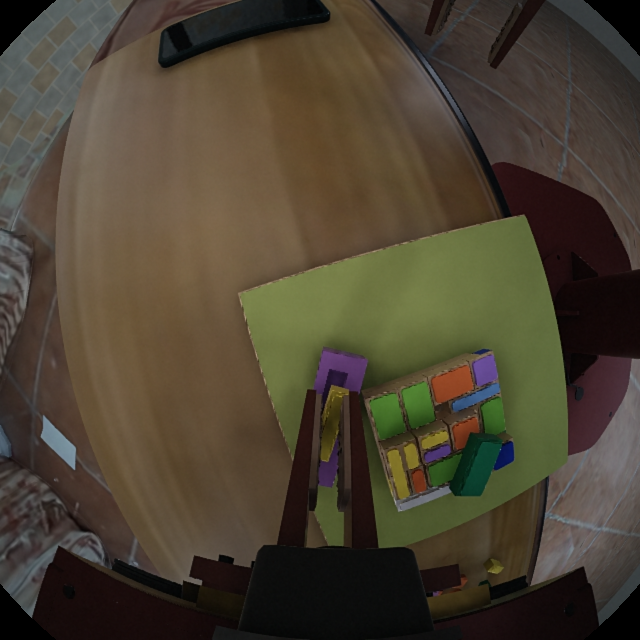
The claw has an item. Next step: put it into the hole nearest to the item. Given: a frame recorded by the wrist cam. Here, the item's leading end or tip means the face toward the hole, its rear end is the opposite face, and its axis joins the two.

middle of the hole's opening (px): [330, 405]
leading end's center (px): [329, 420]
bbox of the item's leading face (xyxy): [311, 384, 348, 452]
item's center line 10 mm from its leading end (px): [330, 428]
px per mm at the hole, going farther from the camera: 2.1
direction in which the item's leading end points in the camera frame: [0.02, 0.00, 1.00]
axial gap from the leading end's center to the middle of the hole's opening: 6.0 mm
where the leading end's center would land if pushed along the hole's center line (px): [329, 416]
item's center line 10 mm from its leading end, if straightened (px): [330, 427]
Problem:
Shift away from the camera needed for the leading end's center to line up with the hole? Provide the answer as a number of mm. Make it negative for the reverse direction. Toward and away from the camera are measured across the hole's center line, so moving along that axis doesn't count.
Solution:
-5.3
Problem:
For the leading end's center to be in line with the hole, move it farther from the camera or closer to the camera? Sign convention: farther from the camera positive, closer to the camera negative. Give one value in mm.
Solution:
-5.3
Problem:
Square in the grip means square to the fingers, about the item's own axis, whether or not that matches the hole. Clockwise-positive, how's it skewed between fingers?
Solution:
+13°
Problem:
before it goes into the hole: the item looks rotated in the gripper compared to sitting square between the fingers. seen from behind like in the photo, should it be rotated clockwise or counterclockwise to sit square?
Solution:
counterclockwise
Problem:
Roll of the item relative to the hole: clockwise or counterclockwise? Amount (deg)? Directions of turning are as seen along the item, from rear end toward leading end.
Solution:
clockwise, 3°
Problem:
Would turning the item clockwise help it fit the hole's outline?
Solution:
No.
